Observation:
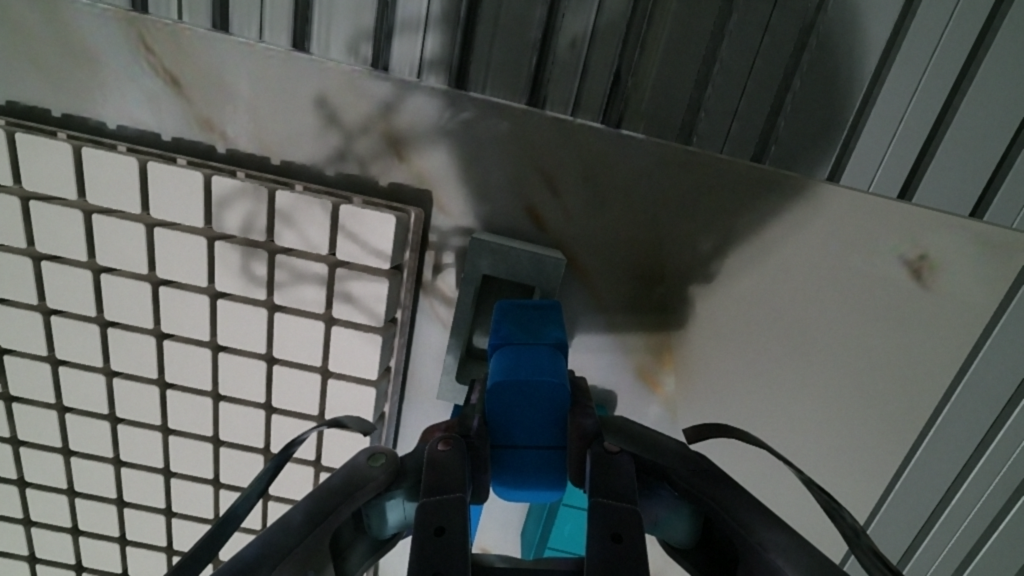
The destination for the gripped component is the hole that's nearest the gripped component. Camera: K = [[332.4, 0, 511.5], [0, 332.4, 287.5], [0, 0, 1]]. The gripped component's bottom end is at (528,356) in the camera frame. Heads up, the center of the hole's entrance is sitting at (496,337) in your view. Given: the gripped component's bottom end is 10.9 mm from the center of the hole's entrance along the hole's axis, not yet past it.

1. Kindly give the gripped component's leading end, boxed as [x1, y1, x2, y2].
[493, 299, 562, 405]
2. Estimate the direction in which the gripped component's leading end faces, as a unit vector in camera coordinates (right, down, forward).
[0.04, -0.39, 0.92]
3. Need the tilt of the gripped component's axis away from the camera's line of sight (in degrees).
35°
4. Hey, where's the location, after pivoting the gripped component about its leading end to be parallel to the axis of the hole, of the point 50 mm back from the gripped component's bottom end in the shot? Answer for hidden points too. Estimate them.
(530,415)
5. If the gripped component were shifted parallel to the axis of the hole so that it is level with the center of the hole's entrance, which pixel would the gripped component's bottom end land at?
(527,347)
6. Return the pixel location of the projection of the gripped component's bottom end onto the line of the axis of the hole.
(494,345)
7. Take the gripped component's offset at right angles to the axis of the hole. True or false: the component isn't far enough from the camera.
False
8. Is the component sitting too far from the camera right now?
Yes
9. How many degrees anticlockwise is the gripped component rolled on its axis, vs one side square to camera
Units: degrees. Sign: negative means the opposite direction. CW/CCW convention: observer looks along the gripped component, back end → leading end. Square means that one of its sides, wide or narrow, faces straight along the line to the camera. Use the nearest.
0
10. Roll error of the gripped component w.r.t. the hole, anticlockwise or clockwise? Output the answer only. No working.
Anticlockwise
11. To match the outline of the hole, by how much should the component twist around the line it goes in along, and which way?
Clockwise, 15°.
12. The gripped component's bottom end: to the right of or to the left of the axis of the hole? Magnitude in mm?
Right, 18 mm
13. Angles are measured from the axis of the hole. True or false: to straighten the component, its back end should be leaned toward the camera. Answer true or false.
true
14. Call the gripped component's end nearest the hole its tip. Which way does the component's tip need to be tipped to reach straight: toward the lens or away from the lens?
Away from the lens, by 9°.
